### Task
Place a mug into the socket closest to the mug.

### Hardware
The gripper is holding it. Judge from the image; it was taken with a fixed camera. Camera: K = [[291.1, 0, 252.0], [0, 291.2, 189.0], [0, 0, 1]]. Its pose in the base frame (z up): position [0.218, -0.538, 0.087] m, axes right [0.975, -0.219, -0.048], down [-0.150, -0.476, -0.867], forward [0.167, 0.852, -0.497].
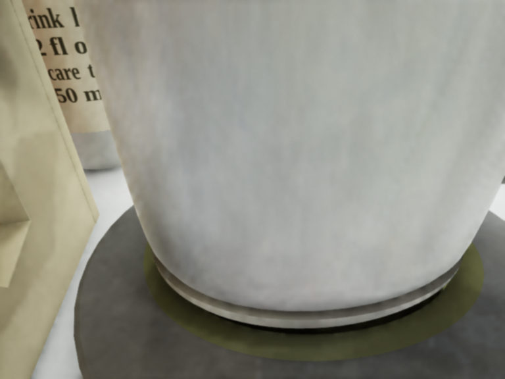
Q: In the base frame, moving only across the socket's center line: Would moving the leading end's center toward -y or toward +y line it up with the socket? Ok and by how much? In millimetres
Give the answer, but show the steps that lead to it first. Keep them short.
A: Move to the right ≈ 1.4 mm, along [0.93, -0.37, 0.00]
Move away from the viewer ≈ 6.1 mm, along [0.37, 0.93, 0.00]
y: 1.4 × -0.37 + 6.1 × 0.93 = 5.2 mm
Answer: +y, 5.2 mm
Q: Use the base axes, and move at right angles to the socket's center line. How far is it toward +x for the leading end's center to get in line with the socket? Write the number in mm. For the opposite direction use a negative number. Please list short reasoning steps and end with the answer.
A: Move to the right ≈ 1.4 mm, along [0.93, -0.37, 0.00]
Move away from the viewer ≈ 6.1 mm, along [0.37, 0.93, 0.00]
x: 1.4 × 0.93 + 6.1 × 0.37 = 3.6 mm
Answer: 3.6
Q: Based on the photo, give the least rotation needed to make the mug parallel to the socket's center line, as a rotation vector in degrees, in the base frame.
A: [-1, 1, 0]
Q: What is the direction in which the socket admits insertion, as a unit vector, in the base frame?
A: [0.00, 0.00, -1.00]
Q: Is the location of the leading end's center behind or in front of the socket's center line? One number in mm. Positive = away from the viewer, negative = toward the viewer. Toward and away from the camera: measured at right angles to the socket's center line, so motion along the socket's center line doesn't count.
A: -6.1
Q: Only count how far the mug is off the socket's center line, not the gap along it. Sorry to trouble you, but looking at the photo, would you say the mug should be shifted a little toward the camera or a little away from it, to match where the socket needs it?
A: away
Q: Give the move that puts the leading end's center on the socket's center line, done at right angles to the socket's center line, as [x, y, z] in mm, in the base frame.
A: [3.6, 5.2, 0.0]
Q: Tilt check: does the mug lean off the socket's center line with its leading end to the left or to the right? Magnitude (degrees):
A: right, 1°
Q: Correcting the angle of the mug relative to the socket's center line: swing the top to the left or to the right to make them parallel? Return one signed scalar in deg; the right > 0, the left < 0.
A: 1
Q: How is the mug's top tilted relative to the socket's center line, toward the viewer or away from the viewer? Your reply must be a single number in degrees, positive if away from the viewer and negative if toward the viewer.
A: -1
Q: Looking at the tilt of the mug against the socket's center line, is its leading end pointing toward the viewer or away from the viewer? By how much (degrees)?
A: away, 1°
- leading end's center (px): (297, 218)
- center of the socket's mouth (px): (301, 230)
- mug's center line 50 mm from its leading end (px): (300, 23)
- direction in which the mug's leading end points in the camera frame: [0.07, 0.86, 0.51]
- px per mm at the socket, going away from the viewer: 1.9
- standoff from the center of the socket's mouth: 9.2 mm
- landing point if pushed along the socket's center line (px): (296, 242)
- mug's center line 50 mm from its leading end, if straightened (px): (304, 23)
